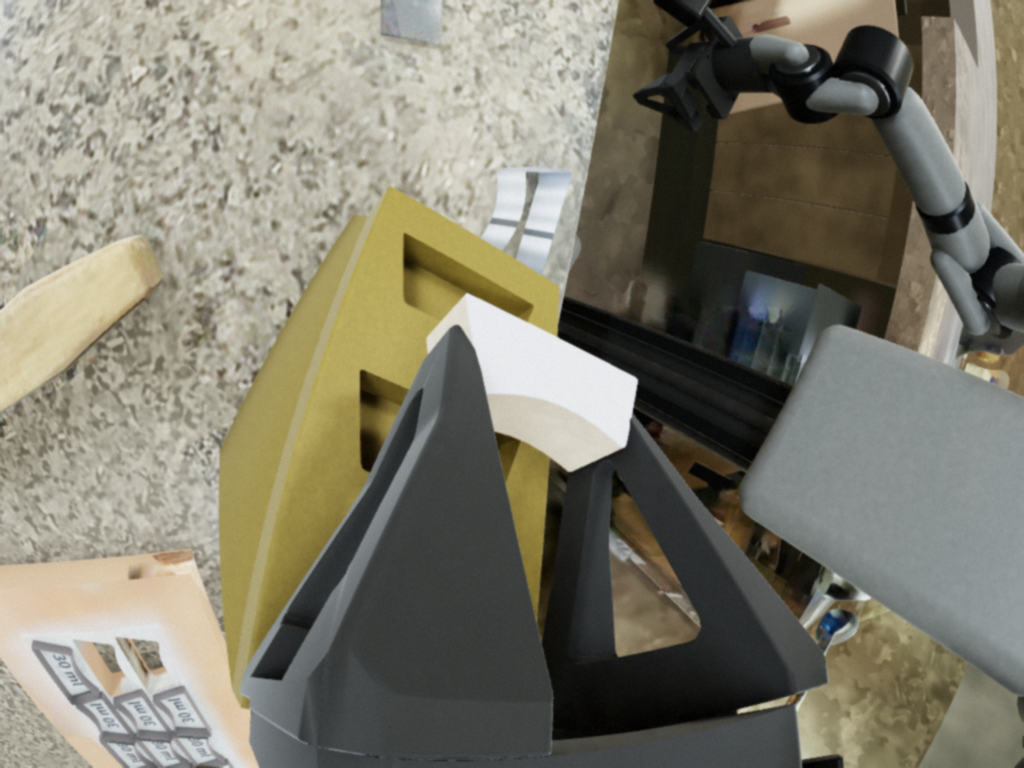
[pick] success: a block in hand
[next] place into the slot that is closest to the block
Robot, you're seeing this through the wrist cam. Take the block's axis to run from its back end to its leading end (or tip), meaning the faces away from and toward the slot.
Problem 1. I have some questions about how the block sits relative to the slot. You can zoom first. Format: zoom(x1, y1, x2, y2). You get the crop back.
zoom(220, 210, 630, 620)
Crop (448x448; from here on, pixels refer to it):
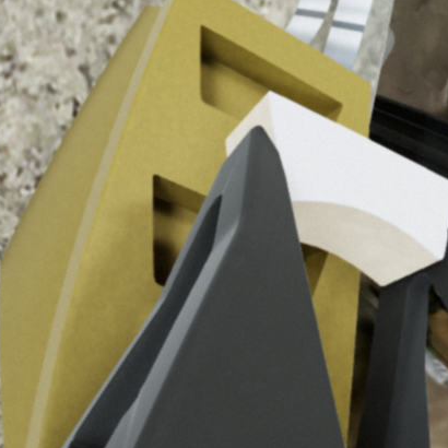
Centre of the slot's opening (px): (240, 259)
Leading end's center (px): (319, 220)
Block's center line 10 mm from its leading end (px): (347, 201)
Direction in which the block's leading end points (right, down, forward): [-0.56, 0.42, 0.71]
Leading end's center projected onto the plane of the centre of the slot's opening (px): (258, 250)

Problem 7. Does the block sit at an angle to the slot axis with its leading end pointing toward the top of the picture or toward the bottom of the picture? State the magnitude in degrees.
5 deg down

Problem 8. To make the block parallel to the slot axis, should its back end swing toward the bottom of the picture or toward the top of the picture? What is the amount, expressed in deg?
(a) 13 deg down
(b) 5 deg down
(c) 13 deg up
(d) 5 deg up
b

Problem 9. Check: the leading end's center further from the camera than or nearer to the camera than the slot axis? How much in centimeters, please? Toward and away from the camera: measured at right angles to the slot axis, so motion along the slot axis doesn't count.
0.6 cm further
